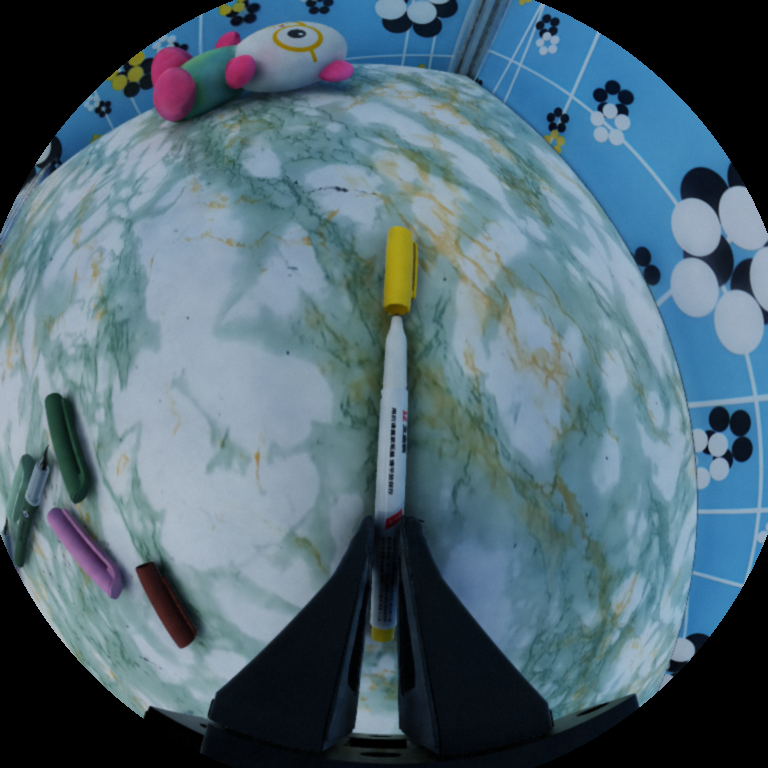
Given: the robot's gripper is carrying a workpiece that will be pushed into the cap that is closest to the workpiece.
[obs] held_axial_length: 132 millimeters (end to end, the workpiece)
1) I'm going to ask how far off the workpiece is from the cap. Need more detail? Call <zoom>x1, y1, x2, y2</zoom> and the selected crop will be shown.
<zoom>330, 280, 430, 380</zoom>
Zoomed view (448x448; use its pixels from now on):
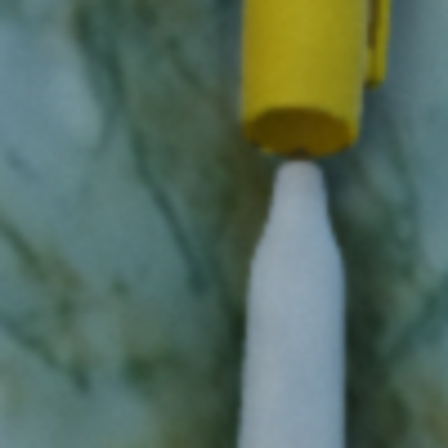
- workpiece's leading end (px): (300, 148)
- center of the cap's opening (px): (299, 132)
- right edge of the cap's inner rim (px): (351, 135)
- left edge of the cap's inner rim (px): (247, 130)
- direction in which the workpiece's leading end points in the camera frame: [0.04, -0.97, 0.25]
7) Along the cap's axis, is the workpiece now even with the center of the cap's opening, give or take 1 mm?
yes
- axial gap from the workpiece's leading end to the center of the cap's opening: 0.6 mm
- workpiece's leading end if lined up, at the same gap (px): (299, 138)
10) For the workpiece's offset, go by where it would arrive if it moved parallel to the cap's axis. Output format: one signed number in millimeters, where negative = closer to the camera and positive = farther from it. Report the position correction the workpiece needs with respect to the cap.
-2.0
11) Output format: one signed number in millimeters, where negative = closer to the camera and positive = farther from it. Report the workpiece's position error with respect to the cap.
2.0
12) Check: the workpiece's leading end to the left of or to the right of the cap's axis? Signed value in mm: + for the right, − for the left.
+0.1
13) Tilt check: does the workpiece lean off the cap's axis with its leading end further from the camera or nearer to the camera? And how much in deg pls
further, 2 degrees
